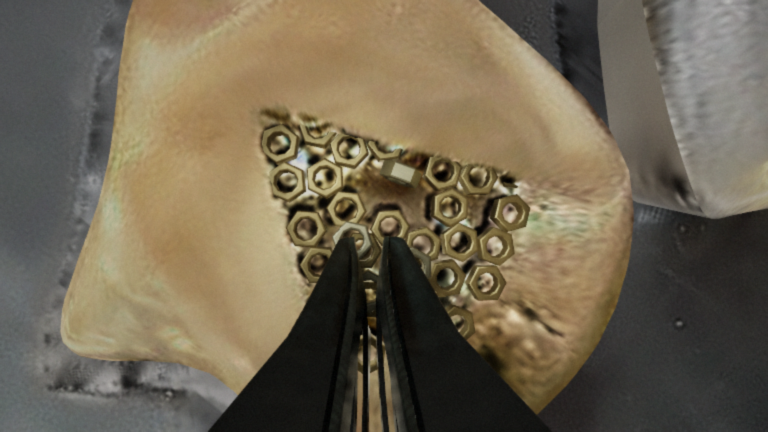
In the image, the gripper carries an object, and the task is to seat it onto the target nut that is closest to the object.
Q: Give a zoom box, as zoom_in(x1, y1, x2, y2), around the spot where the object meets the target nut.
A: zoom_in(310, 220, 430, 340)
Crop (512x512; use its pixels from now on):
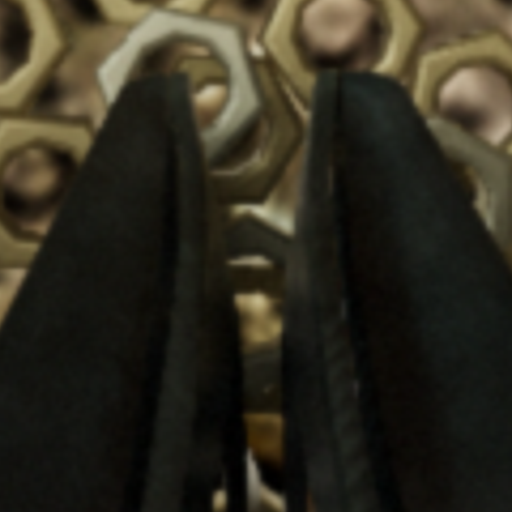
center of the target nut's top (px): (251, 340)
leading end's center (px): (251, 296)
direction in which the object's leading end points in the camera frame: [-0.03, 0.03, 1.00]

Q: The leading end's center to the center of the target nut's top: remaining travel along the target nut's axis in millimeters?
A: Unclear from nearly end-on: probably 0 to 4 mm. A look from the side would settle it.
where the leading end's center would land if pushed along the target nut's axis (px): (249, 291)

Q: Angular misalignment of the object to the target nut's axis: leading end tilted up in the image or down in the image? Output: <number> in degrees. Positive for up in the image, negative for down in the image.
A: 0

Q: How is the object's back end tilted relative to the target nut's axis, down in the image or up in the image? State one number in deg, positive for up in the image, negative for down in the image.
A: 0

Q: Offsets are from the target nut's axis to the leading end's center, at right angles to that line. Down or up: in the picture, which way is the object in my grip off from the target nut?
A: up

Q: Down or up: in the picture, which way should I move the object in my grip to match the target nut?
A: down

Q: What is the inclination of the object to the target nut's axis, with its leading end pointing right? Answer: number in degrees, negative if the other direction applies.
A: 3
